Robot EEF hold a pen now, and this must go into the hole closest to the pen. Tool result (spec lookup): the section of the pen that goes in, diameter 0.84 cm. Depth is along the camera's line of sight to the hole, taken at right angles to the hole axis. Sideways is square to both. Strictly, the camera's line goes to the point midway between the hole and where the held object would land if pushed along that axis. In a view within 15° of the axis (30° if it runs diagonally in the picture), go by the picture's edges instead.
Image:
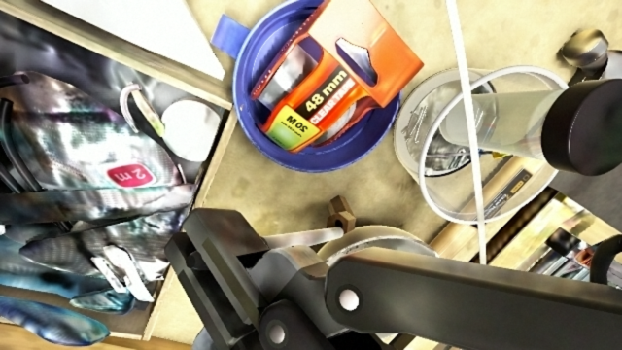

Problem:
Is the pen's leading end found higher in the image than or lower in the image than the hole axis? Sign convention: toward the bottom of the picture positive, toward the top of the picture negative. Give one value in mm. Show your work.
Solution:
Leading end at (338, 232), hole at (336, 225)
Gap along the axis ≈ 0.8 mm
Pushed straight in, it lands at (338, 232)
Its miss has a component of 7.5 px toward the bottom of the picture
Scale that way ≈ 1.31 px/mm
Offset = 7.5 / 1.31 = 5.7 mm
=> 5.7

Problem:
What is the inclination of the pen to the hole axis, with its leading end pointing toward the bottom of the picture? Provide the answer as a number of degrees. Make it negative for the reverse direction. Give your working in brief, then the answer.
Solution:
Leading end at (338, 232)
50 mm back along its center line: (315, 237)
If it were straight, that would be at (315, 242)
The difference has a component of 5.4 px toward the top of the picture
At about 1.71 px/mm, that's 5.4 / 1.71 = 3.2 mm
Its back end leans asin(3.2 / 50) = 4° that way, so its leading end points toward the bottom of the picture
=> 4
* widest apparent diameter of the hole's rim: 12 px
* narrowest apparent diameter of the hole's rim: 11 px
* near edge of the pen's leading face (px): (343, 230)
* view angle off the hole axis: 17°
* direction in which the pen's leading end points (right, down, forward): [0.38, 0.14, 0.91]
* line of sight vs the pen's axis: 17°
